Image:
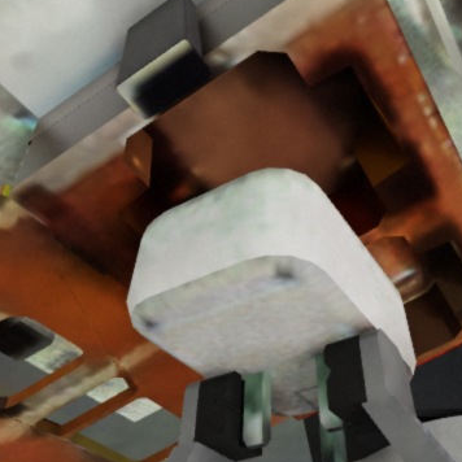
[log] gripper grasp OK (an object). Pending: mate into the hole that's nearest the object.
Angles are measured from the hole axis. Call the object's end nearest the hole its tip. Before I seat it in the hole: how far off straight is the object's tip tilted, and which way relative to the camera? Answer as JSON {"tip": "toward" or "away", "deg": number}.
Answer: {"tip": "toward", "deg": 6}
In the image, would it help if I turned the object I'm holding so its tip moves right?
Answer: No
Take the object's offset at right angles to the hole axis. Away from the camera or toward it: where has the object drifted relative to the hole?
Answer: Away from it
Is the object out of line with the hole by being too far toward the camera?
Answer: No
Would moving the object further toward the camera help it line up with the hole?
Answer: Yes
